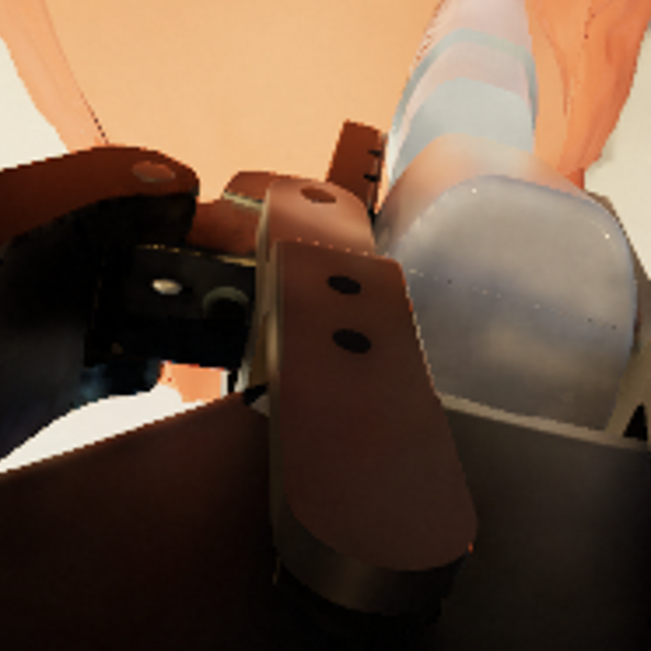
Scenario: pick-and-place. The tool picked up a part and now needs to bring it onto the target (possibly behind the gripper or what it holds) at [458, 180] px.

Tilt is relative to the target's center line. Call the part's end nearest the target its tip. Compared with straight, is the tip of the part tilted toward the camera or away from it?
The tip is tilted 14° away from the camera.
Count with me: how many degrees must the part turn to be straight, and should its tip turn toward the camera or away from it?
14 degrees, toward the camera.
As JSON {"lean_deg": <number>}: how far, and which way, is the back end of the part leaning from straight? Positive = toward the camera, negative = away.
{"lean_deg": 14}
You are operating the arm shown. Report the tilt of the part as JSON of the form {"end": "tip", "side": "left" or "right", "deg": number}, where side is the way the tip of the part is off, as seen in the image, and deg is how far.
{"end": "tip", "side": "left", "deg": 5}
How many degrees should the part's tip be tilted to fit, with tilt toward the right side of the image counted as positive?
5°
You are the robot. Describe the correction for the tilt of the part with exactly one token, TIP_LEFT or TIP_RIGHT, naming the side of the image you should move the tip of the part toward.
TIP_RIGHT
